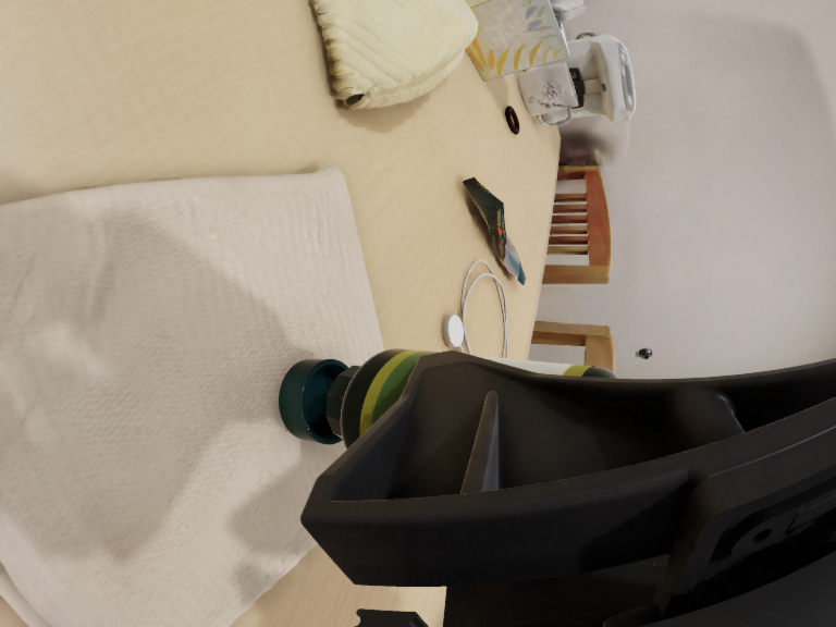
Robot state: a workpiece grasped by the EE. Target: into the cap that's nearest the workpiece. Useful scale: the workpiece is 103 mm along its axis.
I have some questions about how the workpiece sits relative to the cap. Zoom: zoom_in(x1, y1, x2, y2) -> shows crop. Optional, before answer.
zoom_in(270, 320, 450, 500)
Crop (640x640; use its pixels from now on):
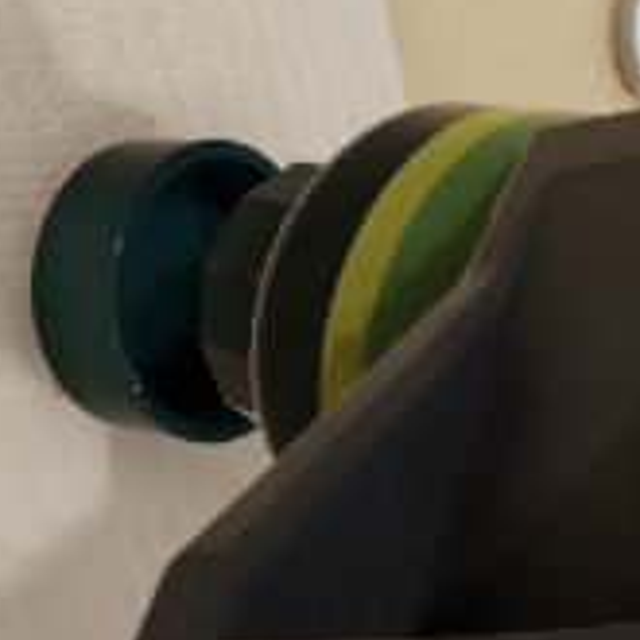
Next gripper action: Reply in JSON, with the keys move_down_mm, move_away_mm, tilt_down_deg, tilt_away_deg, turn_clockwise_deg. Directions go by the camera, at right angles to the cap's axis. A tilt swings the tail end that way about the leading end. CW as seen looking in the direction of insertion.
{"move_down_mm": 0.3, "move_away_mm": 2.2, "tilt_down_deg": -7, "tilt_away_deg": 8, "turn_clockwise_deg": 0}
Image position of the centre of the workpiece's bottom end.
[310, 297]
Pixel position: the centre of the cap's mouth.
[223, 292]
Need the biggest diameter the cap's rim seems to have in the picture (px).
273 px
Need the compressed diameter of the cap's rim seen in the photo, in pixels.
189 px
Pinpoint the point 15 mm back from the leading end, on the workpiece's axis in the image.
[399, 321]
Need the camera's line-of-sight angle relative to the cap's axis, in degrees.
46°
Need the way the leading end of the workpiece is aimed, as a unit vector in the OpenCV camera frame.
[-0.76, -0.02, 0.65]
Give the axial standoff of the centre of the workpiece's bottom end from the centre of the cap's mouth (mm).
16.2 mm
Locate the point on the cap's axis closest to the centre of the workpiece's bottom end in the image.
[322, 301]
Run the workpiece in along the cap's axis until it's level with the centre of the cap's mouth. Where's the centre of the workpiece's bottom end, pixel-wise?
[212, 289]
